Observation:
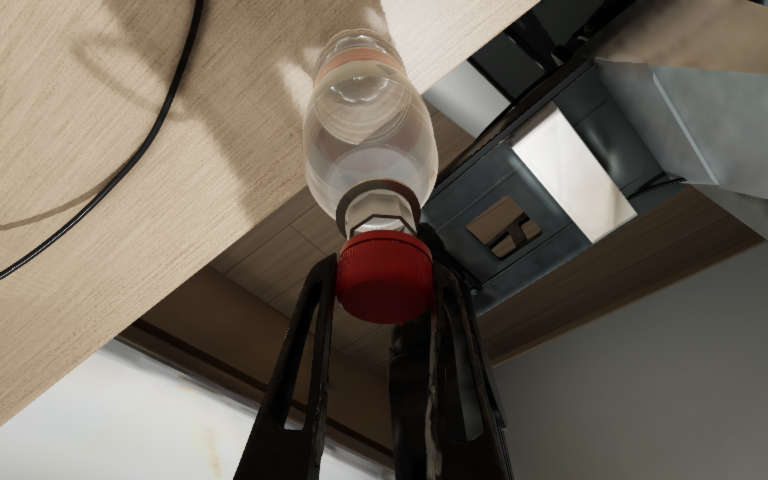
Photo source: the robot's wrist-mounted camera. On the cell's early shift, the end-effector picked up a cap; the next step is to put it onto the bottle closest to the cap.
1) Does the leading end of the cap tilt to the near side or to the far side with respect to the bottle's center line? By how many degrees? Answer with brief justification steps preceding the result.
If it were straight, the cap would be seen about 41° from end-on
It's seen about 53° from end-on
Its back end leans 53 - 41 = 12° to the far side, so its leading end points to the near side
=> Near side, 12°
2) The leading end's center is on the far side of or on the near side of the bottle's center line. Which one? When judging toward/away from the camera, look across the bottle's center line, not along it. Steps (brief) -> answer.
Leading end at (385, 259), bottle at (382, 242)
Gap along the axis ≈ 11.8 mm
Pushed straight on, it lands at (382, 237)
Its miss has a component of 4.0 px to the near side
Scale that way ≈ 2.19 px/mm
Offset = 4.0 / 2.19 = 1.8 mm
=> Near side
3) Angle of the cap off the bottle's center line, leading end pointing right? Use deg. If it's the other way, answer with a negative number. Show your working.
Leading end at (385, 259)
10 mm back along its center line: (384, 284)
If it were straight, that would be at (388, 280)
The difference has a component of 5.1 px left
At about 3.16 px/mm, that's 5.1 / 3.16 = 1.6 mm
Its back end leans asin(1.6 / 10) = 9° that way, so its leading end points right
=> 9
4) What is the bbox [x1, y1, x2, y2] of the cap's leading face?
[340, 229, 432, 285]
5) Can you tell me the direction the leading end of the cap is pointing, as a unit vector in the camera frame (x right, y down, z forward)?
[0.06, -0.77, 0.63]
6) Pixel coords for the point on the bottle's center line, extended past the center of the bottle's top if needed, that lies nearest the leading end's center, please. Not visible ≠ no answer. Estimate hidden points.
(385, 263)
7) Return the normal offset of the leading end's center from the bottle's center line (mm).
1.9 mm
